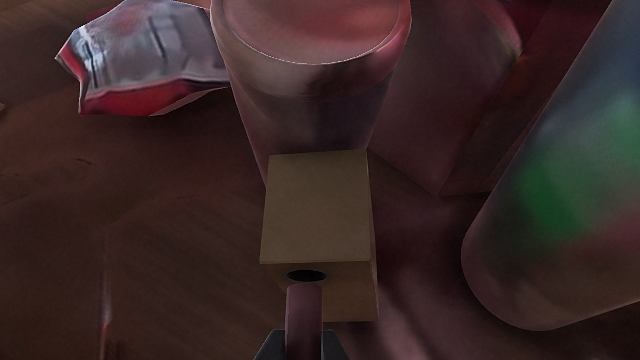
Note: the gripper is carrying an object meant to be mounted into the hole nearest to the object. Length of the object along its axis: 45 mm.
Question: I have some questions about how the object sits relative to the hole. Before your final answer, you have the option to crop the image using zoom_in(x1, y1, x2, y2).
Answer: zoom_in(240, 240, 360, 360)
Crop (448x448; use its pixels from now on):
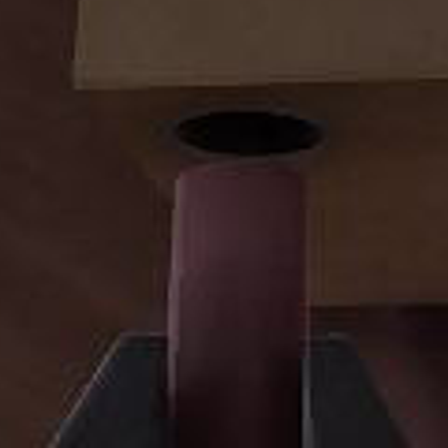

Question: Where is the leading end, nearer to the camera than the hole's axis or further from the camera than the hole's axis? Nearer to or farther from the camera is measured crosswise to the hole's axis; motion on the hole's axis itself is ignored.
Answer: Nearer

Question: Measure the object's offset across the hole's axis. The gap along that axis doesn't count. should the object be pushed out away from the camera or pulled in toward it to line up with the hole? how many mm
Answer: pushed out away from the camera, 1.6 mm

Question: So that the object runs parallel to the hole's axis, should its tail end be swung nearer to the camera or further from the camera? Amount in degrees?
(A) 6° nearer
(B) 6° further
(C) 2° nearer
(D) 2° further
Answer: B

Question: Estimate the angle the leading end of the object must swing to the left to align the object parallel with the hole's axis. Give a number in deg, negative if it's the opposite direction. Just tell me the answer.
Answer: 0

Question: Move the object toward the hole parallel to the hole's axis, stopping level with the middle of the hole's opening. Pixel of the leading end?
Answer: x=244, y=128

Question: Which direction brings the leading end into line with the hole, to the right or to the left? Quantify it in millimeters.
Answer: 0.4 mm right

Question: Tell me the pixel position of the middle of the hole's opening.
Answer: x=248, y=134

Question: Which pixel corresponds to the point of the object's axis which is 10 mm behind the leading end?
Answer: x=238, y=320

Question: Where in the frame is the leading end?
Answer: x=242, y=184

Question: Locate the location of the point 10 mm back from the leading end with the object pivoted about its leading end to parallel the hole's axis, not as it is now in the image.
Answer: x=237, y=323

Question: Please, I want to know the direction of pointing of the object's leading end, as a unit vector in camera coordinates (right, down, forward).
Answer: [0.01, -0.81, 0.58]

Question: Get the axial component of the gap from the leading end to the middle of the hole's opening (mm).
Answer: 4.3
